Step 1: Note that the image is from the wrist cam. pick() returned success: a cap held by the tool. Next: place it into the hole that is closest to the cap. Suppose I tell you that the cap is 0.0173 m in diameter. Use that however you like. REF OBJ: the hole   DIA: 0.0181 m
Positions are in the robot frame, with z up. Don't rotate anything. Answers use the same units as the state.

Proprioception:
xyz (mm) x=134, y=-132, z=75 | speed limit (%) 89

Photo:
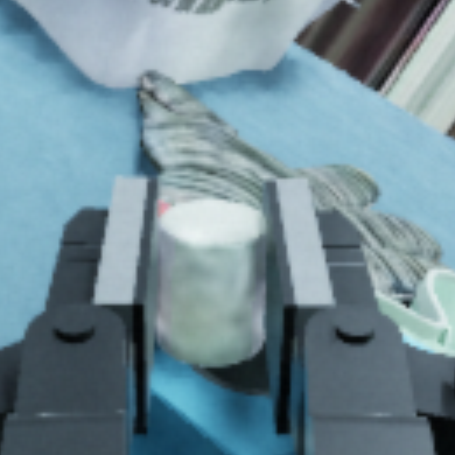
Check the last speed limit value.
89%
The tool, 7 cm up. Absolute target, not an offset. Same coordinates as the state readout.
x=134, y=-132, z=145
